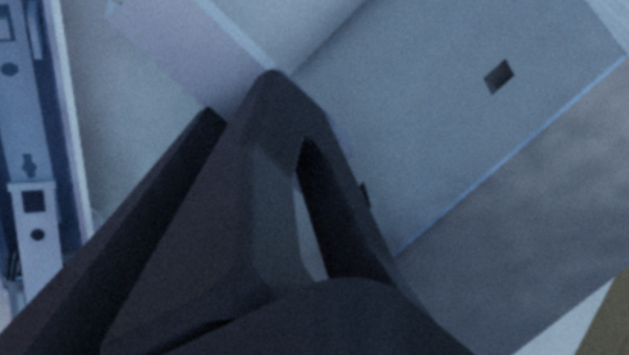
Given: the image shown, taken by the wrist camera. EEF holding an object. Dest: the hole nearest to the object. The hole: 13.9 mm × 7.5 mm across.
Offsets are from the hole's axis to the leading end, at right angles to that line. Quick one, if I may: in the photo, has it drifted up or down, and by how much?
Up, 6.6 mm
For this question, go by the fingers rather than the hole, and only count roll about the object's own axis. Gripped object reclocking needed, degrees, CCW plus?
-12°
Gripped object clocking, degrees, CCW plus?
+12°
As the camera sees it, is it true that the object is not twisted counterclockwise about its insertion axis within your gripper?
No
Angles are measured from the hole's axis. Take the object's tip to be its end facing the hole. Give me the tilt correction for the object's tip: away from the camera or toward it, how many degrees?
Toward the camera, 3°
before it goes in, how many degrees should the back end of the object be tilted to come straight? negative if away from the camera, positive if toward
-3°
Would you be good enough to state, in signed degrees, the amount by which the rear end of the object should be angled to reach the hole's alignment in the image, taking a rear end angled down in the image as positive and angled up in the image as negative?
+8°
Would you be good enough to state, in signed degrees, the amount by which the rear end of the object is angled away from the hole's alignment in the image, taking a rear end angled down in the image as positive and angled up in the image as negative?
-8°
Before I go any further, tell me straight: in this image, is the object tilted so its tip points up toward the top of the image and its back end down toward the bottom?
No
